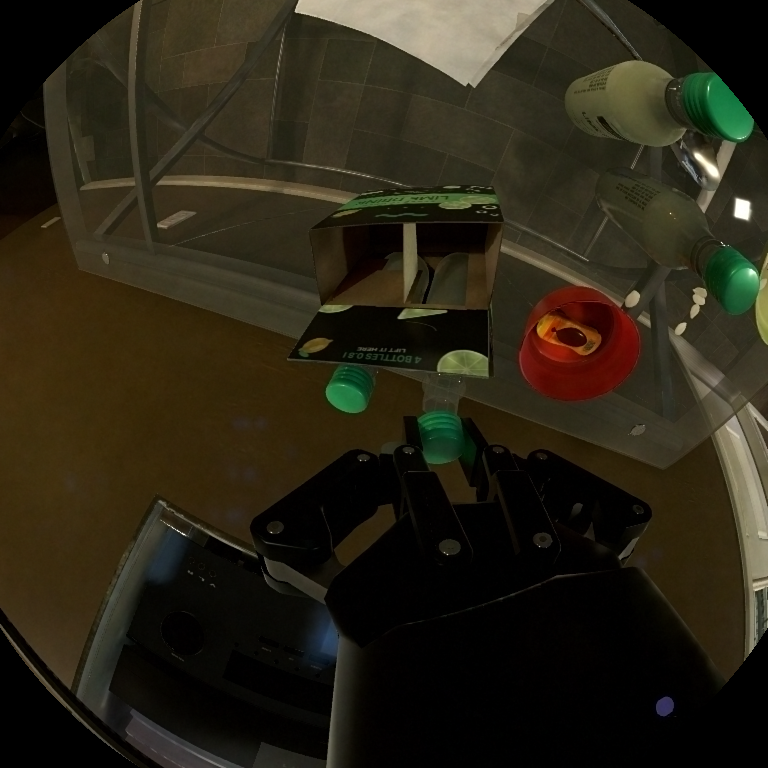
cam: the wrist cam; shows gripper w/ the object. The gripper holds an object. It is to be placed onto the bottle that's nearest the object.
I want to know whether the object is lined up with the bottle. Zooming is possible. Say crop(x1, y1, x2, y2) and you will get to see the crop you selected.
crop(390, 370, 500, 480)
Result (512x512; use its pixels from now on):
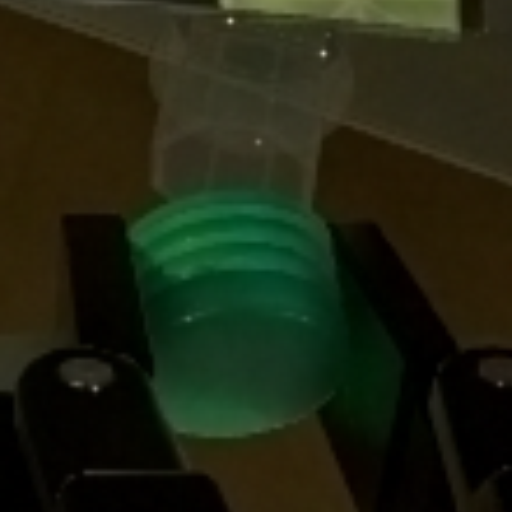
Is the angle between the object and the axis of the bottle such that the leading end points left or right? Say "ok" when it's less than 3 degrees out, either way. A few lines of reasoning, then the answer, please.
Leading end at (222, 258)
10 mm back along its center line: (231, 328)
If it were straight, that would be at (207, 330)
The difference has a component of 22.4 px right
At about 8.98 px/mm, that's 22.4 / 8.98 = 2.5 mm
Its back end leans asin(2.5 / 10) = 14° that way, so its leading end points left
=> Left
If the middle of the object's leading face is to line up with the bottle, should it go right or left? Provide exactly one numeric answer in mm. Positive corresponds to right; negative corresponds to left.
-0.6
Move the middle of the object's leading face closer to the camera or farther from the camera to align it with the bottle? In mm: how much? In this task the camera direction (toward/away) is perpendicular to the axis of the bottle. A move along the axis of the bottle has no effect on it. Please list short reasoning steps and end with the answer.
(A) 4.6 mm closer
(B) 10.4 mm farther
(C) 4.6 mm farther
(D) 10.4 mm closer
Leading end at (222, 258), bottle at (232, 176)
Gap along the axis ≈ 8.6 mm
Pushed straight on, it lands at (233, 201)
Its miss has a component of 24.3 px farther from the camera
Scale that way ≈ 5.34 px/mm
Offset = 24.3 / 5.34 = 4.6 mm
=> A
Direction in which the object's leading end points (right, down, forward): [0.01, -0.69, 0.73]
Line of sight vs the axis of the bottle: 51 degrees
